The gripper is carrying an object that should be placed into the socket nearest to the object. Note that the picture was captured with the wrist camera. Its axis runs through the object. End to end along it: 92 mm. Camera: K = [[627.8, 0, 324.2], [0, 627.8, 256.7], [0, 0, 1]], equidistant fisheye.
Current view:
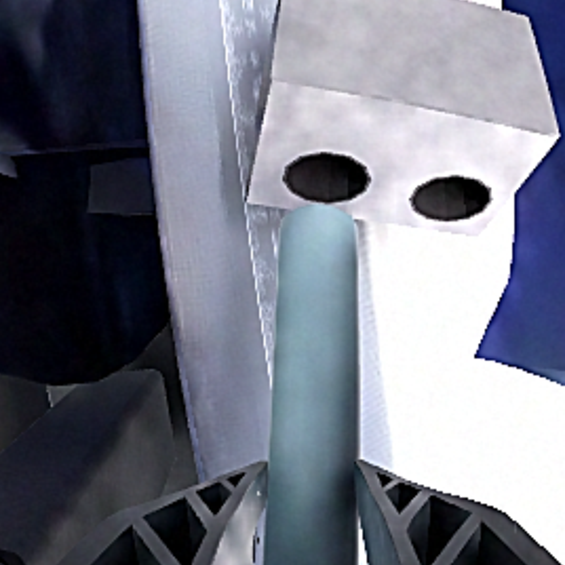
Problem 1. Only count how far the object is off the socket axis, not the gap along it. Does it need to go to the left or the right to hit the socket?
right

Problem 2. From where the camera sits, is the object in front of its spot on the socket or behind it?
in front
